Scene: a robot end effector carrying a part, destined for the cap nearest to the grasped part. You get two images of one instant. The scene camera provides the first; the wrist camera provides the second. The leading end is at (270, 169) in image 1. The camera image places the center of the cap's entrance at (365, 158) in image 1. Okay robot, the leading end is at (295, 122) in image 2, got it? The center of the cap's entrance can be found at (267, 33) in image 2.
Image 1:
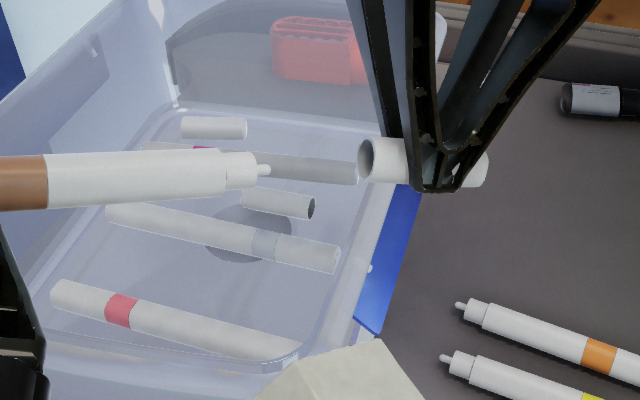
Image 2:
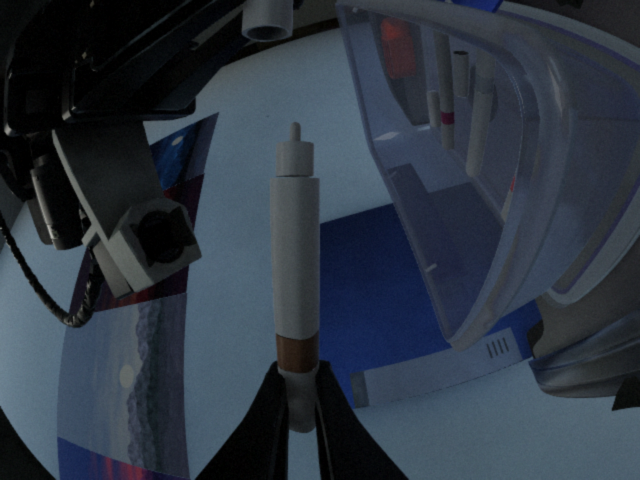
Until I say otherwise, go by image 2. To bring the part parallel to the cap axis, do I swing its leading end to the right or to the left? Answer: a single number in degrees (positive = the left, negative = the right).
1.1
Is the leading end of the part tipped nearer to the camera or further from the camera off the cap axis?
Further
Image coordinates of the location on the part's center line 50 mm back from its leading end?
(296, 298)
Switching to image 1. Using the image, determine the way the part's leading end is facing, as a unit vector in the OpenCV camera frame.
[0.88, -0.07, 0.47]
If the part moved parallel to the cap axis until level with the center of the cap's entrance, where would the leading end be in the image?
(355, 174)
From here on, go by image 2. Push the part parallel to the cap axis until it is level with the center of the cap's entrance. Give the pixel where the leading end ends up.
(296, 35)
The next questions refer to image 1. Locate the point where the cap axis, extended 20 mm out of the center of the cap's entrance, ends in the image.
(298, 154)
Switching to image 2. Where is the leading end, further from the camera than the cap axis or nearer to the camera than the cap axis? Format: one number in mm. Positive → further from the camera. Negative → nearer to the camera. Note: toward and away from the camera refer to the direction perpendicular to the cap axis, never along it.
1.5
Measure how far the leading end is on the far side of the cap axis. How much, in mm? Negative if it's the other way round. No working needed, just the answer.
1.5
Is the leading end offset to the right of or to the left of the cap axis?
Right
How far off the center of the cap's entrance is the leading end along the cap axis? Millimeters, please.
25.7 mm
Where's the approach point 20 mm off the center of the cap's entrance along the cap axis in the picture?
(265, 101)
